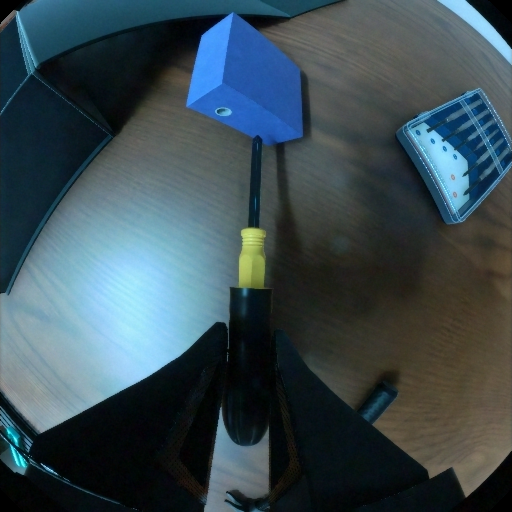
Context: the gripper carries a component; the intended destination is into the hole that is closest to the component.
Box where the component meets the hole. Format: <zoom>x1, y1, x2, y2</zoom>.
<zoom>170, 90, 310, 230</zoom>
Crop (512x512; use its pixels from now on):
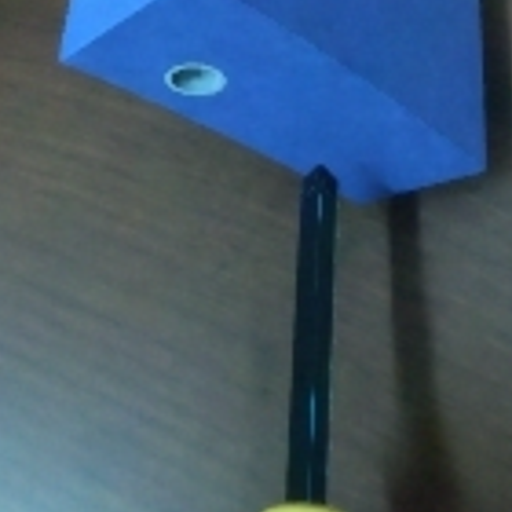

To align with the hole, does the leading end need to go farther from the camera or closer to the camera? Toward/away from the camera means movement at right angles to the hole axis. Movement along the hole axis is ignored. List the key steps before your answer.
Leading end at (320, 166), hole at (195, 80)
Gap along the axis ≈ 4.9 mm
Pushed straight in, it lands at (321, 134)
Its miss has a component of 48.4 px farther from the camera
Scale that way ≈ 3.86 px/mm
Offset = 48.4 / 3.86 = 12.5 mm
So: closer

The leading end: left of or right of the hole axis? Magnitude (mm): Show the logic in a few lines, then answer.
Leading end at (320, 166), hole at (195, 80)
Gap along the axis ≈ 4.9 mm
Pushed straight in, it lands at (321, 134)
Its miss has a component of 130.4 px right
Scale that way ≈ 7.96 px/mm
Offset = 130.4 / 7.96 = 16.4 mm
So: right, 16.4 mm

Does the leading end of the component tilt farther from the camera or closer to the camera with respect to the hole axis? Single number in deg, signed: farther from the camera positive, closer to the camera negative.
8
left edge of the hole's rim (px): (170, 79)
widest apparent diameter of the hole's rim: 49 px
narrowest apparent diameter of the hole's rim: 25 px
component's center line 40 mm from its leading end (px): (308, 453)
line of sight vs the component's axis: 55°
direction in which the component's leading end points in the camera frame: [0.04, -0.99, 0.10]
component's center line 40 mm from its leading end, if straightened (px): (308, 462)
